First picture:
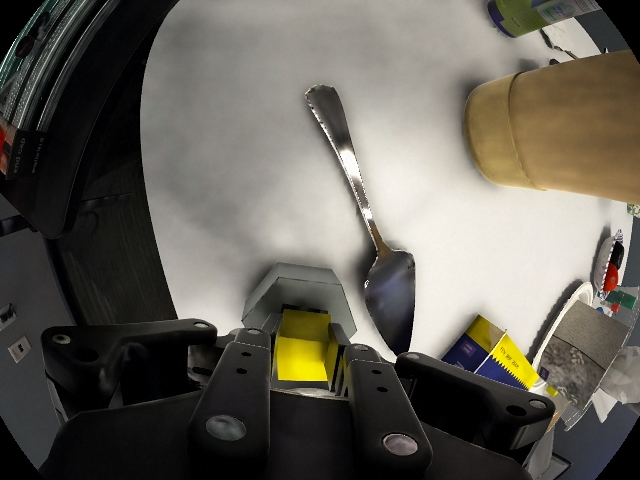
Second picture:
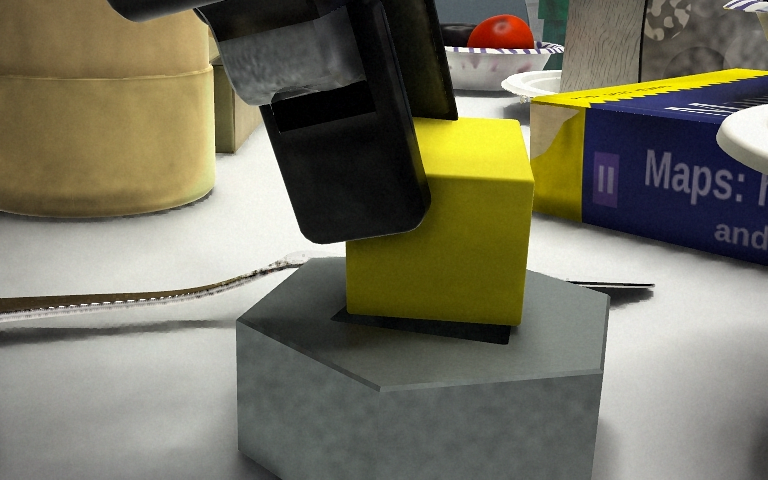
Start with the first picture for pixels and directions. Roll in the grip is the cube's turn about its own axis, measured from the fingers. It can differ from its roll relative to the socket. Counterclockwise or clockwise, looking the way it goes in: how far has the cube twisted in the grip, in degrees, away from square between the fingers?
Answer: counterclockwise, 8 degrees
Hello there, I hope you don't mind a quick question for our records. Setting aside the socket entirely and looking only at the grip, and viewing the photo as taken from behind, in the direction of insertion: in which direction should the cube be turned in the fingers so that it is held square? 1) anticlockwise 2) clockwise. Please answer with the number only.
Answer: 2
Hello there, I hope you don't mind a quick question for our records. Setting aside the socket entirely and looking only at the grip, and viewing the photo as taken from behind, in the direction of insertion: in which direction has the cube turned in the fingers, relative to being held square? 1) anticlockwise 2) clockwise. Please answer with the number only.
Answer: 1
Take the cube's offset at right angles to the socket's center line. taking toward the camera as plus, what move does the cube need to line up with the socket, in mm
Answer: +1.0 mm
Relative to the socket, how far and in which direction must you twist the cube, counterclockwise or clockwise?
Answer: Twist it 9° clockwise.
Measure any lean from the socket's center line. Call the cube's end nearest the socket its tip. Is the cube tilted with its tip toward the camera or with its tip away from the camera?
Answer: It's tilted 3° with its tip away from the camera.
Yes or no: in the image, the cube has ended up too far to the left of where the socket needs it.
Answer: No
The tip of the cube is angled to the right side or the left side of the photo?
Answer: It is angled to the right side.
